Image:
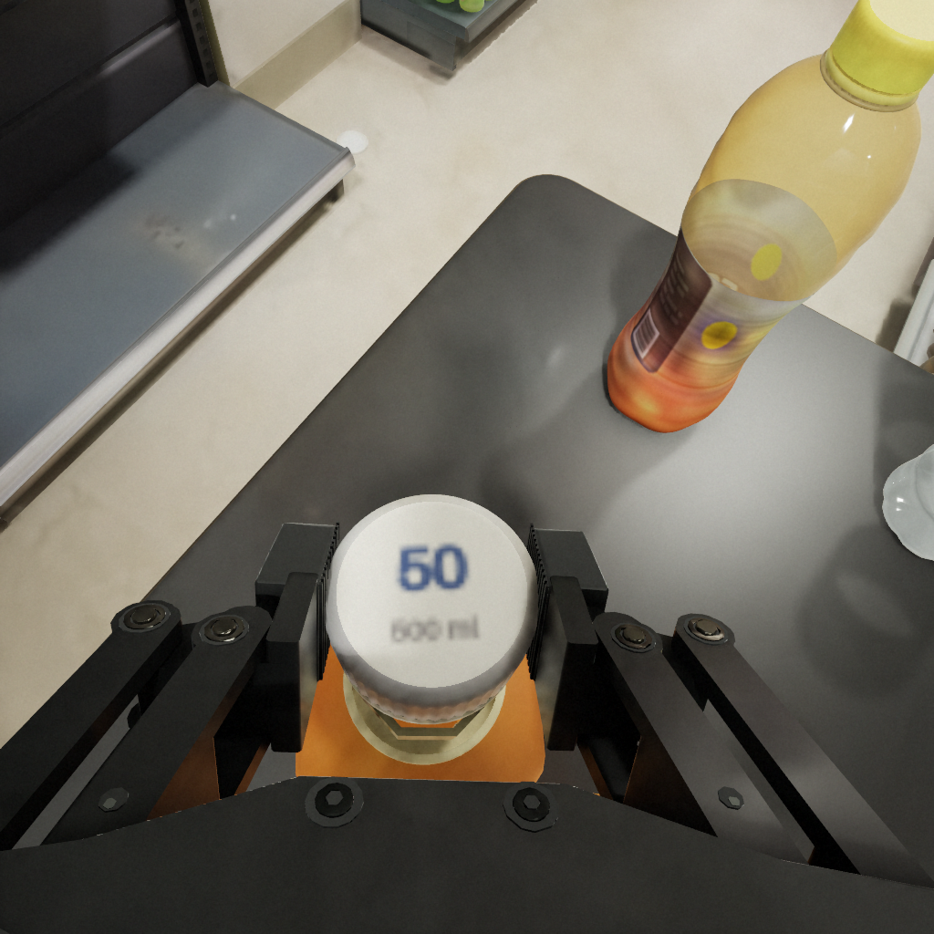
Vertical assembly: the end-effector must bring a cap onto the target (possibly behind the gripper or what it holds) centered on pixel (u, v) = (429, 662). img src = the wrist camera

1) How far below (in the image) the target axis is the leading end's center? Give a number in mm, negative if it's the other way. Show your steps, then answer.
Leading end at (430, 624), target at (429, 662)
Gap along the axis ≈ 8.4 mm
Pushed straight on, it lands at (428, 633)
Its miss has a component of 28.4 px toward the top of the picture
Scale that way ≈ 5.62 px/mm
Offset = 28.4 / 5.62 = 5.1 mm
=> -5.1
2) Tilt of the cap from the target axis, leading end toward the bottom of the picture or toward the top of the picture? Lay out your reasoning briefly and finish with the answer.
Leading end at (430, 624)
20 mm back along its center line: (432, 589)
If it were straight, that would be at (435, 597)
The difference has a component of 7.6 px toward the top of the picture
At about 6.82 px/mm, that's 7.6 / 6.82 = 1.1 mm
Its rear end leans asin(1.1 / 20) = 3° that way, so its leading end points toward the bottom of the picture
=> Down
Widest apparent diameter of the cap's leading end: 189 px
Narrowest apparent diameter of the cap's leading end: 186 px
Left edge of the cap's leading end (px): (335, 623)
